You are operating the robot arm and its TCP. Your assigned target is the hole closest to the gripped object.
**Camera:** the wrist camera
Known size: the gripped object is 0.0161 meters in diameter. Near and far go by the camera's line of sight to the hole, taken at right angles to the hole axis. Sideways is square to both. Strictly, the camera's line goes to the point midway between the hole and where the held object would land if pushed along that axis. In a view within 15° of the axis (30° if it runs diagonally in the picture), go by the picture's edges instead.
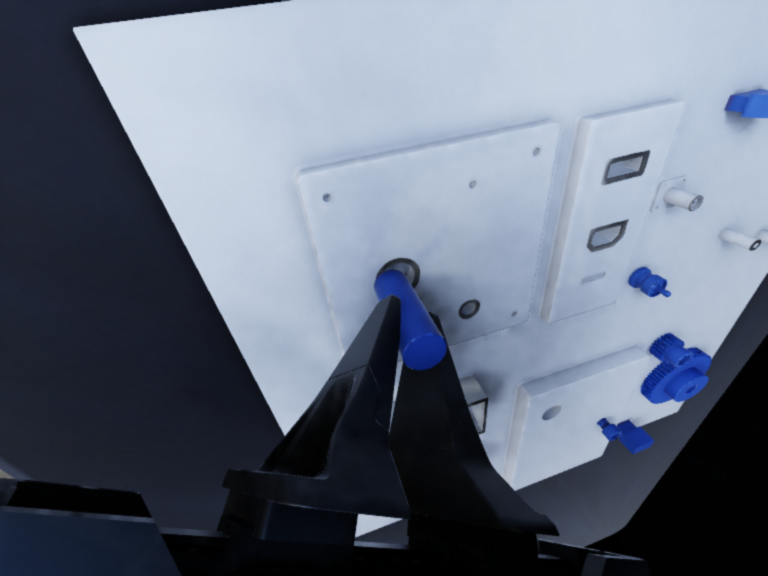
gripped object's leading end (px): [390, 284]
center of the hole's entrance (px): [398, 278]
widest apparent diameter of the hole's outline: 37 px
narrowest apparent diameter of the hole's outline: 29 px
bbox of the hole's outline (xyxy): [380, 262, 415, 294]
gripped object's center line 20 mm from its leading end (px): [402, 307]
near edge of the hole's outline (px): [390, 265]
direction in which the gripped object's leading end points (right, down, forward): [-0.22, -0.49, 0.85]
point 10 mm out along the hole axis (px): [405, 290]
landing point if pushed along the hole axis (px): [389, 282]
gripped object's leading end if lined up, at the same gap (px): [398, 280]
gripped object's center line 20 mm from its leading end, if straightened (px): [404, 309]
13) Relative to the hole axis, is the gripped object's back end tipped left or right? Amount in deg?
1.2 degrees left
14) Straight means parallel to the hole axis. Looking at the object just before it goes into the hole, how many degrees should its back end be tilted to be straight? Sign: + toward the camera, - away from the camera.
-5.3°
